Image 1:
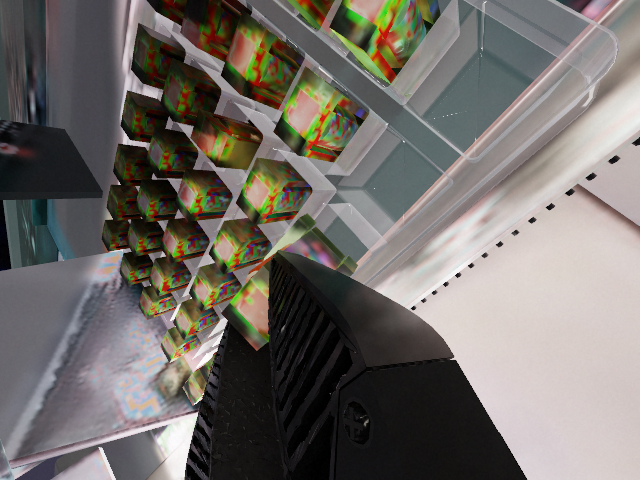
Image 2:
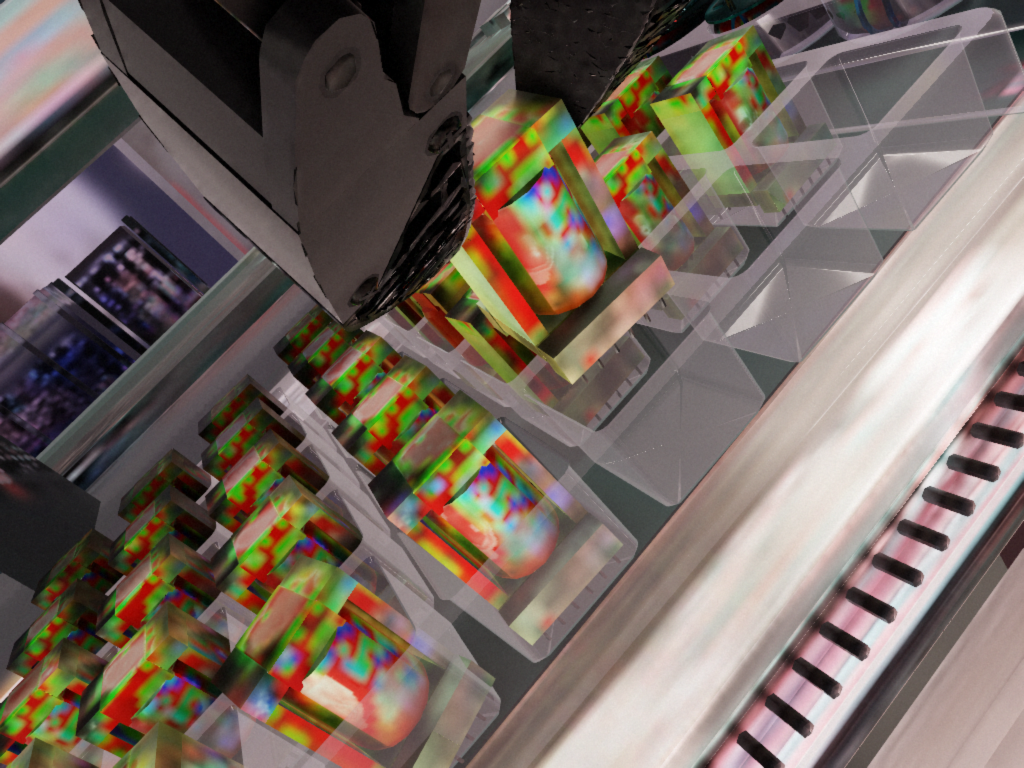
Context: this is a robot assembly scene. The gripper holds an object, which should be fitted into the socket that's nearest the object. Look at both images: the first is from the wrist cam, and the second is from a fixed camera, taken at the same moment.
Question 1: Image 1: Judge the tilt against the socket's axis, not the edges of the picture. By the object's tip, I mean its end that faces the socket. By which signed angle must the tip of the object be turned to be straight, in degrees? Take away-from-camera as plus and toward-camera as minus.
-6°
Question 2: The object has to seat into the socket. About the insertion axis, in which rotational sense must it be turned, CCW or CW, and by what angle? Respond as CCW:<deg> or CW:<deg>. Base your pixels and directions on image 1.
CCW:4
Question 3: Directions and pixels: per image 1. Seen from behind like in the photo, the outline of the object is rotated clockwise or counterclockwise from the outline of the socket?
clockwise
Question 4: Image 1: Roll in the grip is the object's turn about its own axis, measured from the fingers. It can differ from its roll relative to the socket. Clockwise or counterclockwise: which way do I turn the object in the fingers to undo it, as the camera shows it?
counterclockwise
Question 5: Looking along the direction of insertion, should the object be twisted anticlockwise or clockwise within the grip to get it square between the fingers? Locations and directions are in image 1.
anticlockwise
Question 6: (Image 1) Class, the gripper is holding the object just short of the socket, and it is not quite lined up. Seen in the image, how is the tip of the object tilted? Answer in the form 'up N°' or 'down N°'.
up 12°
